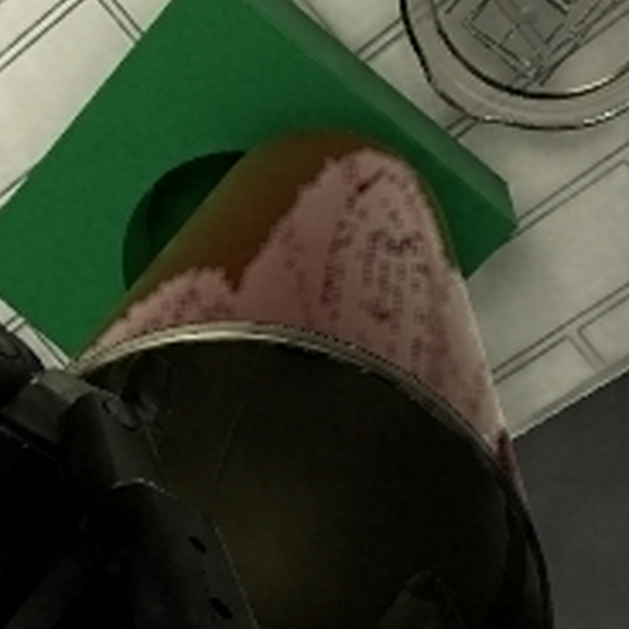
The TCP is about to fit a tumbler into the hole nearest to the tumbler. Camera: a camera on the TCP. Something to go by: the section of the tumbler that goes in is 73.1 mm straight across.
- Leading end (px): (326, 244)
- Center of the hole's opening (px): (242, 270)
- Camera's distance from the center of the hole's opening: 30.8 cm
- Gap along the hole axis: 8.2 mm
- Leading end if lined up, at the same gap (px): (237, 282)
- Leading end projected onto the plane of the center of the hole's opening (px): (328, 233)

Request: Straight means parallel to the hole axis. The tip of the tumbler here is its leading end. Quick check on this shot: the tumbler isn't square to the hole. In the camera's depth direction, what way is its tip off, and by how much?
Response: Away from the camera, 2°

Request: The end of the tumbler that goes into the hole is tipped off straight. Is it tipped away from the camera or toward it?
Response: away

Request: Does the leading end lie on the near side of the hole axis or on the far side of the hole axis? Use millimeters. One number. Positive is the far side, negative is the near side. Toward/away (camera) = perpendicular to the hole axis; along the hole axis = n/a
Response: -19.6
